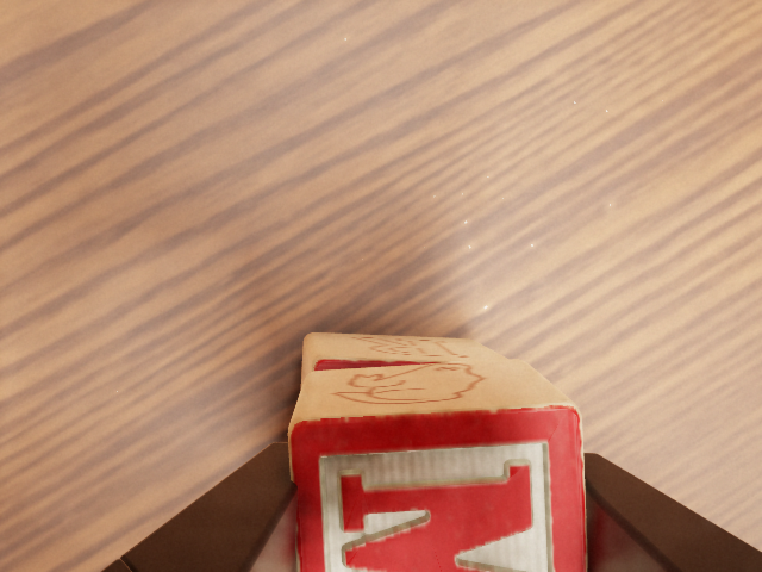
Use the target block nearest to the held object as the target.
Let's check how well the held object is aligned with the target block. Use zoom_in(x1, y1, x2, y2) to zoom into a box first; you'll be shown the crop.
zoom_in(180, 152, 600, 572)
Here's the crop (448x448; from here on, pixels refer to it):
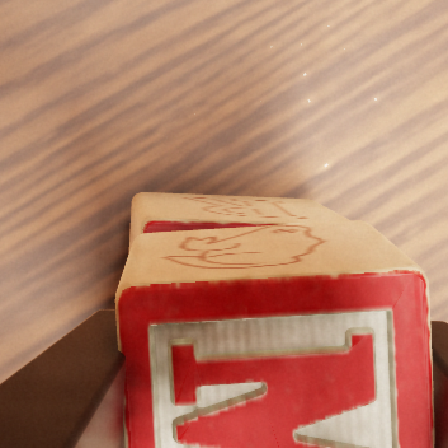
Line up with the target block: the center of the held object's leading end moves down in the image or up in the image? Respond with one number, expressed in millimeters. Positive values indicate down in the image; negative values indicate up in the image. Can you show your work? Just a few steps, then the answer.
Leading end at (258, 343), target block at (250, 336)
Gap along the axis ≈ 4.6 mm
Pushed straight on, it lands at (252, 334)
Its miss has a component of 1.8 px up in the image
Scale that way ≈ 7.57 px/mm
Offset = 1.8 / 7.57 = 0.2 mm
Answer: 0.2
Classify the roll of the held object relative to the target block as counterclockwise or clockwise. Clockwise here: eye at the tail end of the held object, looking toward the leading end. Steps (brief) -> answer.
Across its leading end, its midline runs from (139, 351) to (376, 336)
Matched to the target block, that would run from (139, 338) to (376, 349)
So it's rolled about 6° counterclockwise
Answer: Counterclockwise
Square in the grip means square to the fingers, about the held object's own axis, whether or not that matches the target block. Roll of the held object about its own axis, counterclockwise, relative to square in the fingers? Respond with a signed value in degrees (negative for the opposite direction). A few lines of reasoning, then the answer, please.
Across its leading end, its midline runs from (139, 351) to (376, 336)
Square in the fingers, that would run from (139, 340) to (376, 347)
So it's rolled about 5° counterclockwise
Answer: 5
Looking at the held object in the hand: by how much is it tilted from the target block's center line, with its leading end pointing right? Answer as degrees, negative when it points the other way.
6
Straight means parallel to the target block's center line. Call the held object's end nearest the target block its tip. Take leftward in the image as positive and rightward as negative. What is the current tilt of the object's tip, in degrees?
-6°
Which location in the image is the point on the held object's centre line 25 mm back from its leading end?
(275, 413)
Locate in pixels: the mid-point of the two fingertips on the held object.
(249, 359)
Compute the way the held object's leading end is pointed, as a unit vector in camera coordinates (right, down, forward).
[-0.03, -0.07, 1.00]
